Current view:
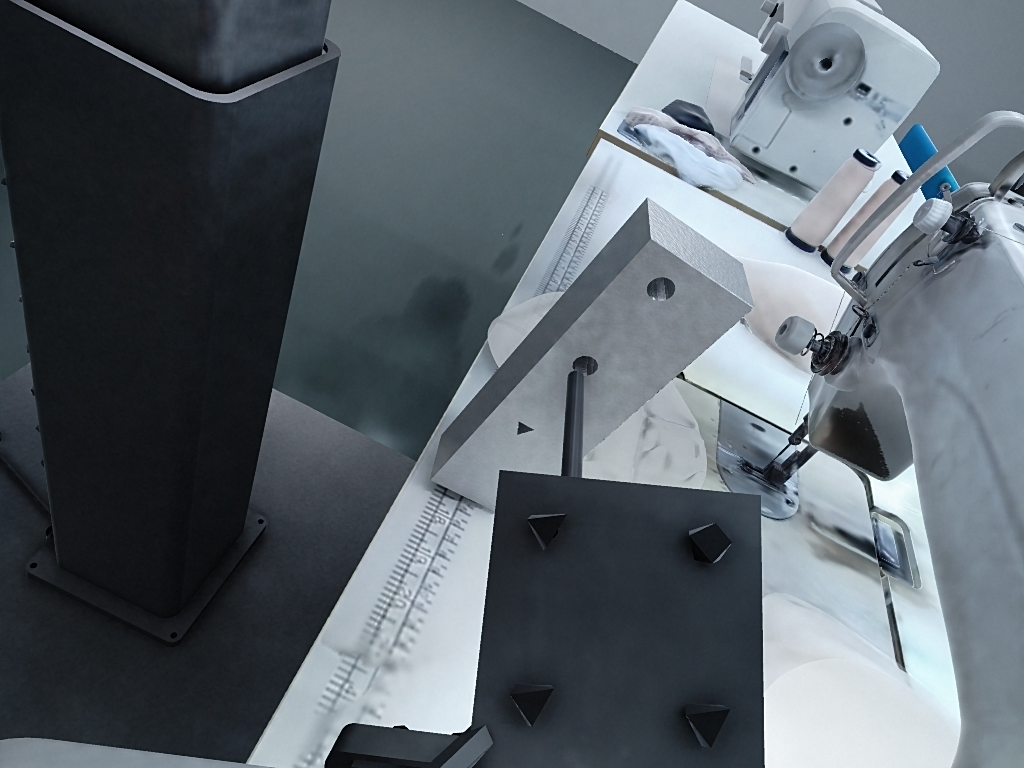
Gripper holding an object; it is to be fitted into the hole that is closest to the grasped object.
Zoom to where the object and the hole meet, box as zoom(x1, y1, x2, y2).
zoom(510, 350, 610, 450)
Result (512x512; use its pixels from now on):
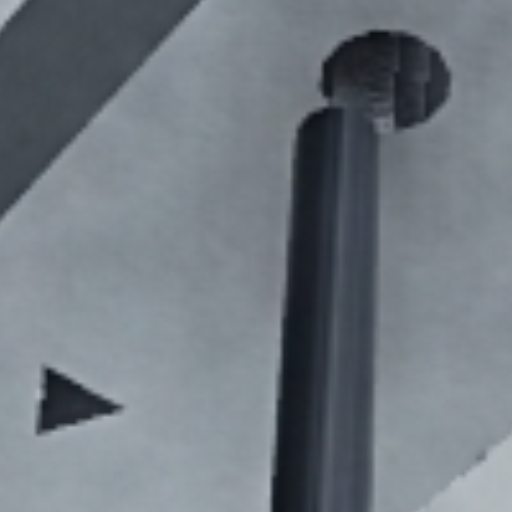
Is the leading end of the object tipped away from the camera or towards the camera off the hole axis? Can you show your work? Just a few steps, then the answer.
Leading end at [336, 143]
30 mm back along its center line: [329, 343]
If it were straight, that would be at [321, 404]
The difference has a component of 56.0 px towards the camera
At about 9.64 px/mm, that's 56.0 / 9.64 = 5.8 mm
Its back end leans asin(5.8 / 30) = 11° that way, so its leading end points away from the camera
Answer: away
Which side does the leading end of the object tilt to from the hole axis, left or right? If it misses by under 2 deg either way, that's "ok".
ok
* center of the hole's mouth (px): [385, 81]
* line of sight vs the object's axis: 29 deg
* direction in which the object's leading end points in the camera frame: [0.10, -0.50, 0.86]
